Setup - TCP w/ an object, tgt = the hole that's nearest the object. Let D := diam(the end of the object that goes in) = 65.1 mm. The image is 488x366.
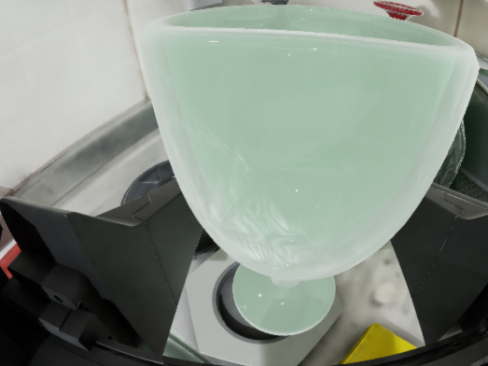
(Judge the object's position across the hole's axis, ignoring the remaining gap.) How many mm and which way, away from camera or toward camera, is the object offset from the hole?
2.9 mm toward the camera.
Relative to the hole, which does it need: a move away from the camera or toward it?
away
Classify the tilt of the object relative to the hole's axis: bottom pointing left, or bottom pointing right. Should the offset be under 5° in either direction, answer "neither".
neither
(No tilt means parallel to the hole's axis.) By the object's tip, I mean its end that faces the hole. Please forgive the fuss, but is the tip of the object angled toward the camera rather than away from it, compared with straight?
Yes
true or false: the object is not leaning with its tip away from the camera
true
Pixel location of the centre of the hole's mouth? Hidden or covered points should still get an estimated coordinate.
(261,297)
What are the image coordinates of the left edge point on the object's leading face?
(233,287)
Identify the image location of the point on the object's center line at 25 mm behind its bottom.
(286,271)
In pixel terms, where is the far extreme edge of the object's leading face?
(282,247)
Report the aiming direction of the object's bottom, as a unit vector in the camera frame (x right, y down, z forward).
[0.01, 0.83, 0.56]
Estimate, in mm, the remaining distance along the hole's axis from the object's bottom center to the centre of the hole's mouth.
Hard to tell from this far: about 23 to 44 mm. A closer look would settle it.
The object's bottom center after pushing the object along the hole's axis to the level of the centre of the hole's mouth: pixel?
(282,300)
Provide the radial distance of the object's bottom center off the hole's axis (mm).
16.2
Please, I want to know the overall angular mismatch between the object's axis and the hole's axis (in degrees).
5
